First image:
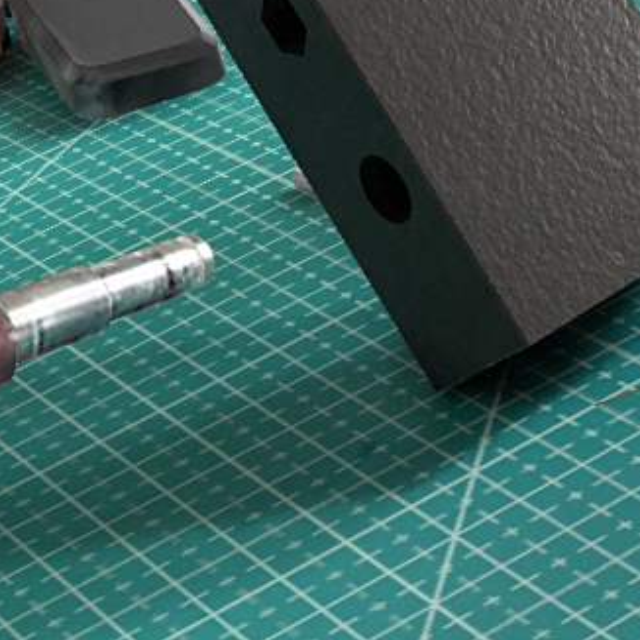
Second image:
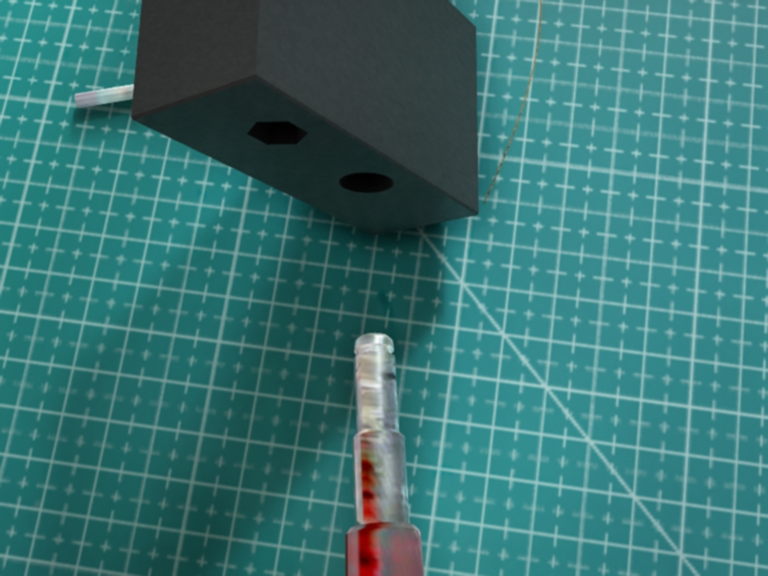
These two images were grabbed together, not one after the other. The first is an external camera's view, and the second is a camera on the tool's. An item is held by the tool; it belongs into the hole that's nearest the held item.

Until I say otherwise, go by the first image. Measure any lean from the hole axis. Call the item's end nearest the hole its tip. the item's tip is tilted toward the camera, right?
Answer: no

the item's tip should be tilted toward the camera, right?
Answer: yes

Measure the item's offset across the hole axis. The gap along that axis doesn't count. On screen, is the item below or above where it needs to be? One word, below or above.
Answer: above

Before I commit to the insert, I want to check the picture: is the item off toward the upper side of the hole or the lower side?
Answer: It's off toward the upper side in the picture.

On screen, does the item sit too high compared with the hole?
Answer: Yes

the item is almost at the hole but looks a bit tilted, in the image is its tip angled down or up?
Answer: its tip is angled down.

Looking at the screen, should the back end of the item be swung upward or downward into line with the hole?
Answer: downward

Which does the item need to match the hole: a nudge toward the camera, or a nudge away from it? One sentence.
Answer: It needs a nudge away from the camera.

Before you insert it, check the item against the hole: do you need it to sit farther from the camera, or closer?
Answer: Farther
